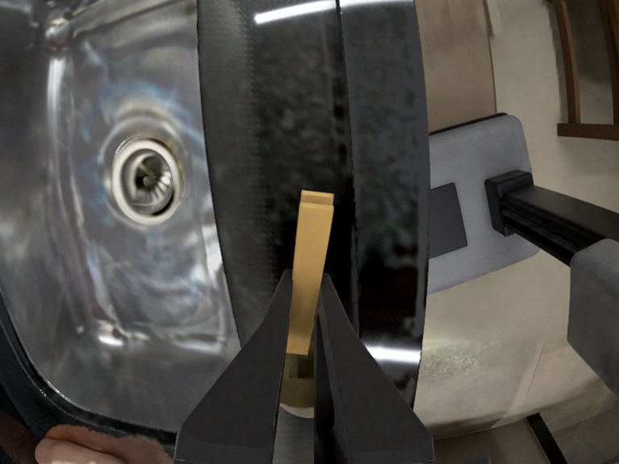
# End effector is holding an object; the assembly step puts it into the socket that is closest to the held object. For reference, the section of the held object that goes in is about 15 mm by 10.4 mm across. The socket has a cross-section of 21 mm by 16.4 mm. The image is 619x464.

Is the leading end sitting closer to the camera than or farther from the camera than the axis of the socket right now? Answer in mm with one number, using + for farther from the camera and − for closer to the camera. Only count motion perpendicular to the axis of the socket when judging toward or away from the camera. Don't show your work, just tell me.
4.1
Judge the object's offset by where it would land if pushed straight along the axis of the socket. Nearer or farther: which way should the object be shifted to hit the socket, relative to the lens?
Nearer
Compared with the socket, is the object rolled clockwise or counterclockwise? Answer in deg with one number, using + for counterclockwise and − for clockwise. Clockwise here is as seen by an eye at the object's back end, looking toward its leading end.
-1.4
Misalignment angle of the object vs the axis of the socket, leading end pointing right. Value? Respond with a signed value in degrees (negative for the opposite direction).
-14.4
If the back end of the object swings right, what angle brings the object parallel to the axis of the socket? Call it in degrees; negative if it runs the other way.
-14.4
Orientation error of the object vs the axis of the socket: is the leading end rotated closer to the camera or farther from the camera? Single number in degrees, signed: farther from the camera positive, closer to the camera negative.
-8.9
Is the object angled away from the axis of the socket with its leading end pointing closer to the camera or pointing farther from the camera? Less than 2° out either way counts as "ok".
Closer
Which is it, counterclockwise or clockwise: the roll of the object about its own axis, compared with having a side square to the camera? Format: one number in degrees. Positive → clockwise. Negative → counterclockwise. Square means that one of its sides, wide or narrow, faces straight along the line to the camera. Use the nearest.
-1.8
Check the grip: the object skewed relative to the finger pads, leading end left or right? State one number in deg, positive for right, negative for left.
-0.2
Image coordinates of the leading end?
[297, 340]
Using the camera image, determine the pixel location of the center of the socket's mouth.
[305, 359]
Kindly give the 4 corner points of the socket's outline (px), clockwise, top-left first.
[291, 341], [321, 341], [320, 378], [288, 377]
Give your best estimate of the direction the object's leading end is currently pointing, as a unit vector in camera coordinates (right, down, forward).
[-0.10, 0.80, 0.59]
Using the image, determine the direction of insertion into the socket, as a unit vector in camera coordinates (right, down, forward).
[0.09, 0.65, 0.76]
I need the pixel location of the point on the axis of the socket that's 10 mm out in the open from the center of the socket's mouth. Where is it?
[303, 353]
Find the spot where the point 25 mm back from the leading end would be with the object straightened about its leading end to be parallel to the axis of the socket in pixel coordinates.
[290, 319]
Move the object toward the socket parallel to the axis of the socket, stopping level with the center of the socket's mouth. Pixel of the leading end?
[301, 353]
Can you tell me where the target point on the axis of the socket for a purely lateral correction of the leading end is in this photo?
[301, 347]
